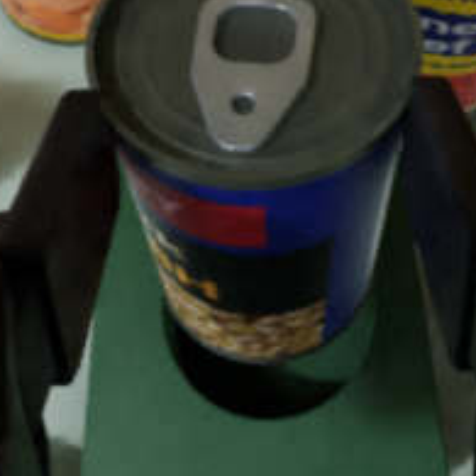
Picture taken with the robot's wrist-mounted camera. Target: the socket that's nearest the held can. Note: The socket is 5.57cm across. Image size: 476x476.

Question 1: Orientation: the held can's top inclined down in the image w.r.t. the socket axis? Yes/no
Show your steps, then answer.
Bottom at [267, 251]
50 mm back along its center line: [260, 141]
If it were straight, that would be at [261, 173]
The difference has a component of 32.9 px up in the image
At about 4.9 px/mm, that's 32.9 / 4.9 = 6.7 mm
Its top leans asin(6.7 / 50) = 8° that way, so its bottom points down in the image
Final answer: No
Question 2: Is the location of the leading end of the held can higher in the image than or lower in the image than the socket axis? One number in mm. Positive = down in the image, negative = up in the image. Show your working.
Bottom at [267, 251], socket at [268, 300]
Gap along the axis ≈ 18.6 mm
Pushed straight in, it lands at [268, 272]
Its miss has a component of 28.7 px up in the image
Scale that way ≈ 3.86 px/mm
Offset = 28.7 / 3.86 = 7.4 mm
Final answer: -7.4
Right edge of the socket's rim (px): [375, 300]
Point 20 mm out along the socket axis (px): [266, 281]
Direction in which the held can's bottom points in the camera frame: [0.02, 0.63, 0.77]
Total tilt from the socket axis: 8°
